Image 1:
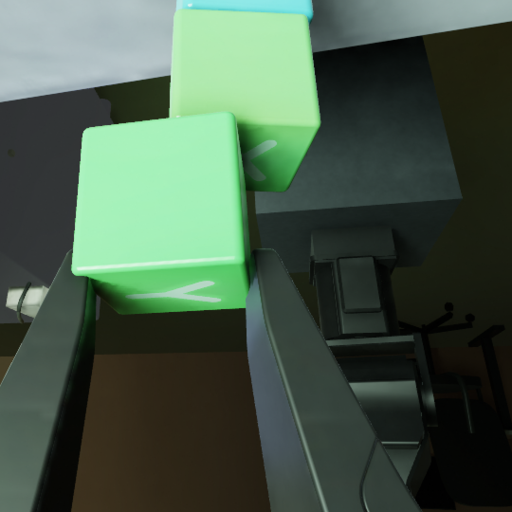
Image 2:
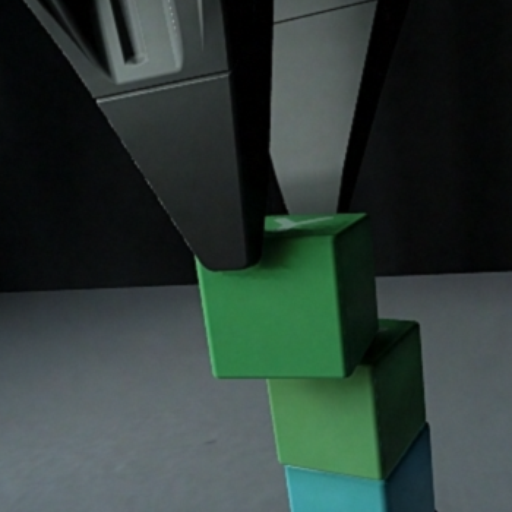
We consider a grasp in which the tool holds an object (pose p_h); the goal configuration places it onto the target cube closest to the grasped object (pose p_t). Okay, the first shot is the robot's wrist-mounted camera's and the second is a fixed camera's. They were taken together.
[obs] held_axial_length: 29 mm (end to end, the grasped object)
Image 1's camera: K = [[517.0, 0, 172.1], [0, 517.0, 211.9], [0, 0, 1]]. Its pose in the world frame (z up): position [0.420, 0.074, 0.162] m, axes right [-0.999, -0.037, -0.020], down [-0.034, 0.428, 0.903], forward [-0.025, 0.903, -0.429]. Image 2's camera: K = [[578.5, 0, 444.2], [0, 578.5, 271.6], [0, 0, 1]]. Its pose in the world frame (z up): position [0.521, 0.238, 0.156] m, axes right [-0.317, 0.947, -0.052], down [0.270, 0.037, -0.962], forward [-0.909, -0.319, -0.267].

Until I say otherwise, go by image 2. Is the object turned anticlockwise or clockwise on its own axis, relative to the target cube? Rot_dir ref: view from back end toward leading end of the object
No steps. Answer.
anticlockwise

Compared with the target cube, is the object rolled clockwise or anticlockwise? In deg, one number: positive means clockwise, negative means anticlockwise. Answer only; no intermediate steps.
-13

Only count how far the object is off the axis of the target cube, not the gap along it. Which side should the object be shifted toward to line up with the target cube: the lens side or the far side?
the far side

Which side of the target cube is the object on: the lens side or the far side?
the lens side

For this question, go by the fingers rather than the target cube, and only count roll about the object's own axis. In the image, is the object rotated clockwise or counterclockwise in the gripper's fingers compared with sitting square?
counterclockwise

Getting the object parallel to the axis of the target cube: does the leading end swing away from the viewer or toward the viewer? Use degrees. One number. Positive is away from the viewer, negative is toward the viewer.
1

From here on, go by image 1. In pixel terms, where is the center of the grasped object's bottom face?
[170, 157]

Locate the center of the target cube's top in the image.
[236, 161]

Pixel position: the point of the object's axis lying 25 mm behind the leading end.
[171, 271]

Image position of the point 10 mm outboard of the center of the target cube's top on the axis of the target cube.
[238, 202]

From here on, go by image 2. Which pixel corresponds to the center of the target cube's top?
[345, 336]

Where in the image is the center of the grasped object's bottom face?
[303, 353]

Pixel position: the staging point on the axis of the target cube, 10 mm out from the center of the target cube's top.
[341, 297]

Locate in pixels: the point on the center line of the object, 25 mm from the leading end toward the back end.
[291, 244]

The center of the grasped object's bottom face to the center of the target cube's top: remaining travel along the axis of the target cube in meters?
0.0014 m

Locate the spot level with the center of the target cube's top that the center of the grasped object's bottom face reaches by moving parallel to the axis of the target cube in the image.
[304, 358]

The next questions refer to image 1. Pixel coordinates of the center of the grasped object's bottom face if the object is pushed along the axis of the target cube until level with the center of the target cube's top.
[171, 151]

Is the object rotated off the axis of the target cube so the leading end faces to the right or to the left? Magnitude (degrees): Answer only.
left, 1°
